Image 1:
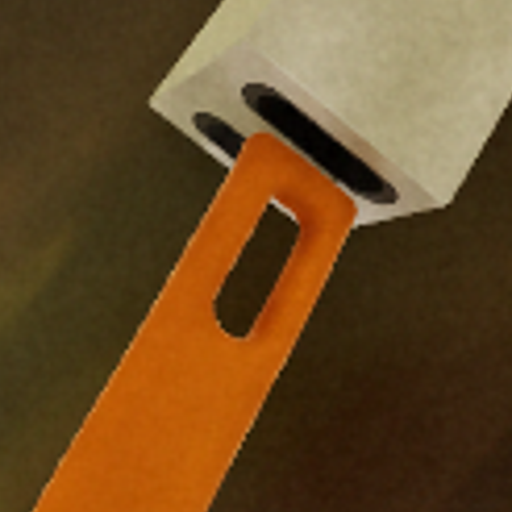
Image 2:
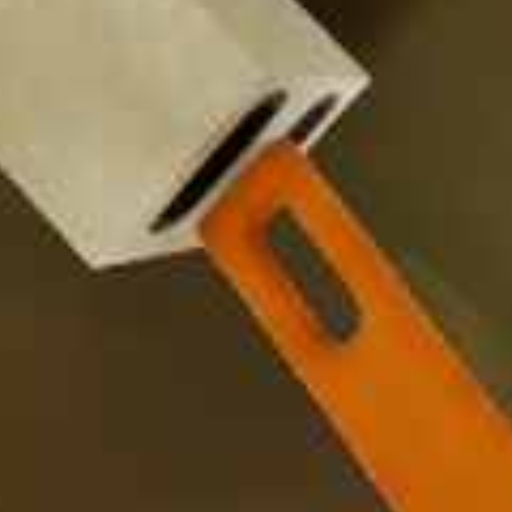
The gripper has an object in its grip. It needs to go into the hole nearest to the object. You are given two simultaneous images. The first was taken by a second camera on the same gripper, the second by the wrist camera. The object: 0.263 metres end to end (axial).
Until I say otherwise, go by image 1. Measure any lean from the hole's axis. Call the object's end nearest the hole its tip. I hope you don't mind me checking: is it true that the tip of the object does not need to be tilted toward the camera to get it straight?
No
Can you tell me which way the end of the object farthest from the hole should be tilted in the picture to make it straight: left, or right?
Left
